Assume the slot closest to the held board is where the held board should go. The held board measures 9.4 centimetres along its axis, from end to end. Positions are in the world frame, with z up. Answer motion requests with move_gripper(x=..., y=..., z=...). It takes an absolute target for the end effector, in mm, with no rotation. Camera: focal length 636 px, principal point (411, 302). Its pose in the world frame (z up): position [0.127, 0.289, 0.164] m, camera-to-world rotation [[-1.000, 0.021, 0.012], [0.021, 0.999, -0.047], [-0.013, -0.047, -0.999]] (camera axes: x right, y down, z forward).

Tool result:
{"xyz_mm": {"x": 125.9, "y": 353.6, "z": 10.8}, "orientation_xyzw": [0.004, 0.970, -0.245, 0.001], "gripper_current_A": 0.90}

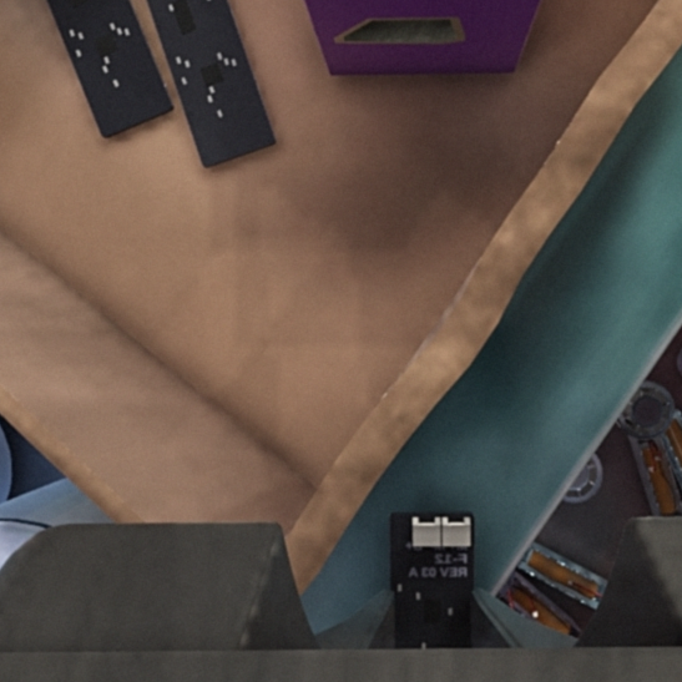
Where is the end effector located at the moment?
{"x": 125.9, "y": 353.6, "z": 10.8}
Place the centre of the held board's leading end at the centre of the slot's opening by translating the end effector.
move_gripper(x=130.9, y=245.5, z=21.0)
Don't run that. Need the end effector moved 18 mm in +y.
move_gripper(x=125.9, y=371.6, z=10.8)
